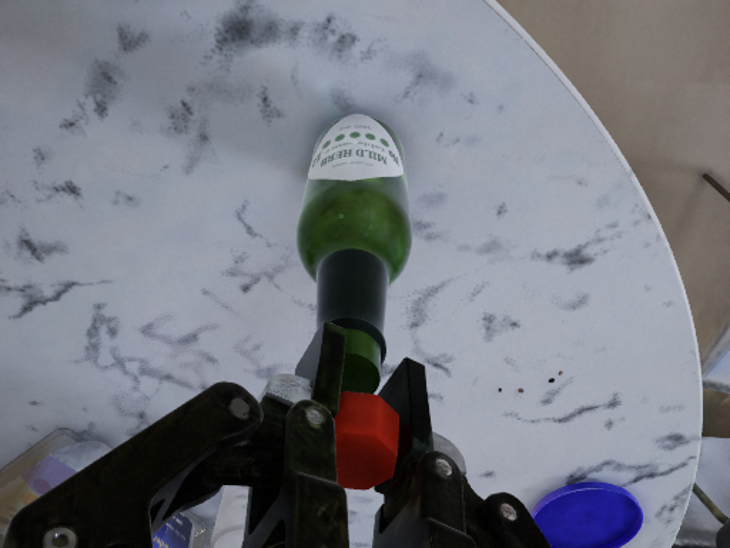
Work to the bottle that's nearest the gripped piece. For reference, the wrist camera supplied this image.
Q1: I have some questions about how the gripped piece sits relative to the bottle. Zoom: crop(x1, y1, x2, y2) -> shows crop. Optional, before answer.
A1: crop(250, 300, 430, 480)
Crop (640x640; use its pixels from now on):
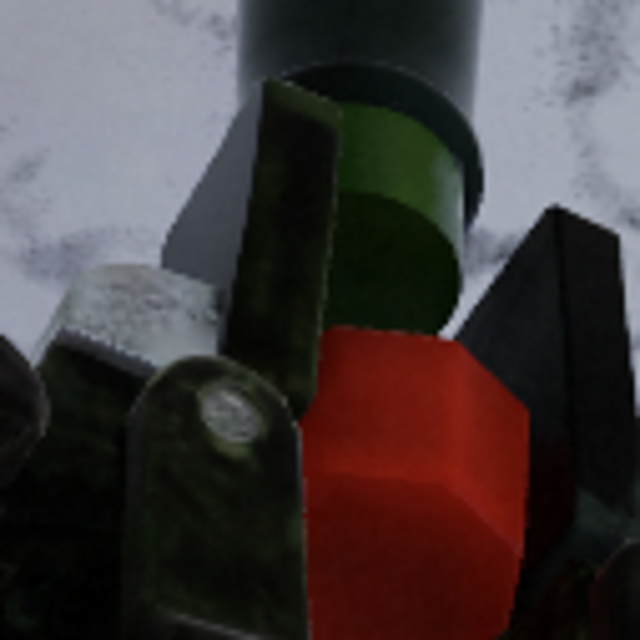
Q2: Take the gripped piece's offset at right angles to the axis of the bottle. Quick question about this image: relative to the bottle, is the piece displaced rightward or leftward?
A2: It's displaced rightward.
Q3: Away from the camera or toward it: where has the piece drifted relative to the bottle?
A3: Away from it
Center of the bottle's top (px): (345, 281)
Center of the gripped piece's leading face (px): (377, 437)
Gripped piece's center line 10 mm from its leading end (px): (372, 535)
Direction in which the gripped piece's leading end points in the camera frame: [0.03, -0.53, 0.84]
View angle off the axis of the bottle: 42°
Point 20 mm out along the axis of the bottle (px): (336, 458)
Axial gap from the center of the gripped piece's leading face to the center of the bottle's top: 15.9 mm
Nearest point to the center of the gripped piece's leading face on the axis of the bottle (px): (338, 419)
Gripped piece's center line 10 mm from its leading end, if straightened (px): (374, 535)
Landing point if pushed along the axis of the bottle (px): (381, 300)
